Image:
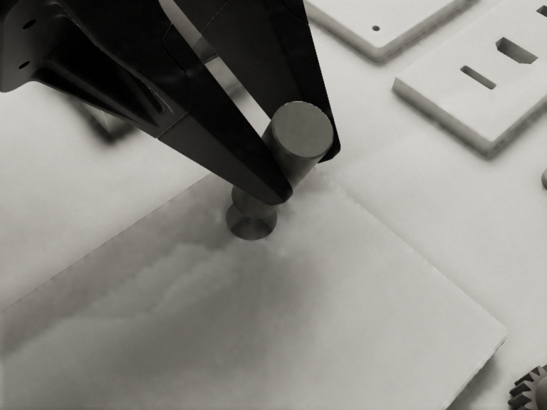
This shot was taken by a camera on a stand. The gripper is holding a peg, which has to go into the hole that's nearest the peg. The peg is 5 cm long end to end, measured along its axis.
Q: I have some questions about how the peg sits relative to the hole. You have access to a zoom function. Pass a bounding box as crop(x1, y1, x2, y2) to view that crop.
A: crop(140, 0, 390, 250)
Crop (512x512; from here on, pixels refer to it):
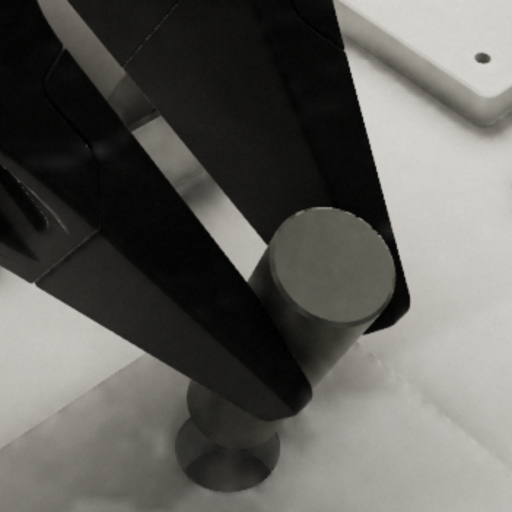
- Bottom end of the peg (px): (235, 402)
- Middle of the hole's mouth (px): (227, 446)
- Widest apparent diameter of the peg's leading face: 100 px
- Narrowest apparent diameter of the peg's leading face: 90 px
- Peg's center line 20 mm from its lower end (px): (268, 356)
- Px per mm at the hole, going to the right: 6.2
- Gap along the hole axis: 4.3 mm
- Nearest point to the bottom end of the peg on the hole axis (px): (227, 432)
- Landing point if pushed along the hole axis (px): (234, 417)

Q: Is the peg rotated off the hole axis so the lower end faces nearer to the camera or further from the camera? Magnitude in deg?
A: Further, 15°

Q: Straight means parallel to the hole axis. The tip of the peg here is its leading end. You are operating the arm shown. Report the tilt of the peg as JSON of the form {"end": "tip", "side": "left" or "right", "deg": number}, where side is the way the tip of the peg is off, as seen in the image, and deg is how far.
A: {"end": "tip", "side": "left", "deg": 14}

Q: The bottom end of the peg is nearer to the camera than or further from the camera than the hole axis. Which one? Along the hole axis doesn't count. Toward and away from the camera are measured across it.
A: Further

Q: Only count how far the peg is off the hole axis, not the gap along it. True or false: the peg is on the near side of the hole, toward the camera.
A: False
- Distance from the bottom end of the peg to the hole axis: 5.9 mm
